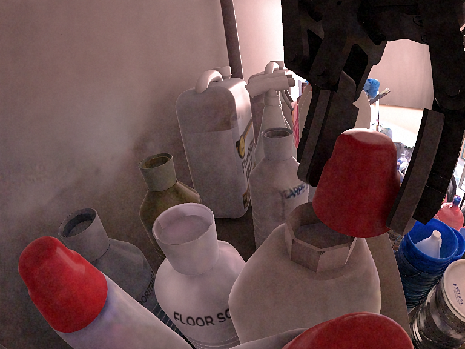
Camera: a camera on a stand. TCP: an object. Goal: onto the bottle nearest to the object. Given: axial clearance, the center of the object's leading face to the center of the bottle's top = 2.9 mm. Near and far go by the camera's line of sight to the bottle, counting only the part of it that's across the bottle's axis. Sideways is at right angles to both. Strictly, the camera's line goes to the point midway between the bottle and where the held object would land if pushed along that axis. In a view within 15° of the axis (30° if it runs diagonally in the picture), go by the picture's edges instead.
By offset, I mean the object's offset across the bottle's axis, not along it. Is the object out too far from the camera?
Yes

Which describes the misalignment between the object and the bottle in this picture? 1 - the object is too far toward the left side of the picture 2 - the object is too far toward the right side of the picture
2

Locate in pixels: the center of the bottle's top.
x=323, y=222

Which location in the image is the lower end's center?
x=355, y=206

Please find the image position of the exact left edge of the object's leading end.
x=313, y=199

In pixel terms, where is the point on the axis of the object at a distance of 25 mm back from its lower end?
x=366, y=145

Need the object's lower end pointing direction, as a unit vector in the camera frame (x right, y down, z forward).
[0.13, 0.86, 0.49]

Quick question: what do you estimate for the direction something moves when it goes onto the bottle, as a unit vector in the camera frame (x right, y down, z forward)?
[0.13, 0.87, 0.48]

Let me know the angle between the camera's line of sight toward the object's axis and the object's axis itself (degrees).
53.1°

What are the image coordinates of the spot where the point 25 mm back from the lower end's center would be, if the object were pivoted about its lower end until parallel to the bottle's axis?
x=366, y=145

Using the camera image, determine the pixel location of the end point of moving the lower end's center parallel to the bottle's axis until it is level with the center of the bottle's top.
x=354, y=212
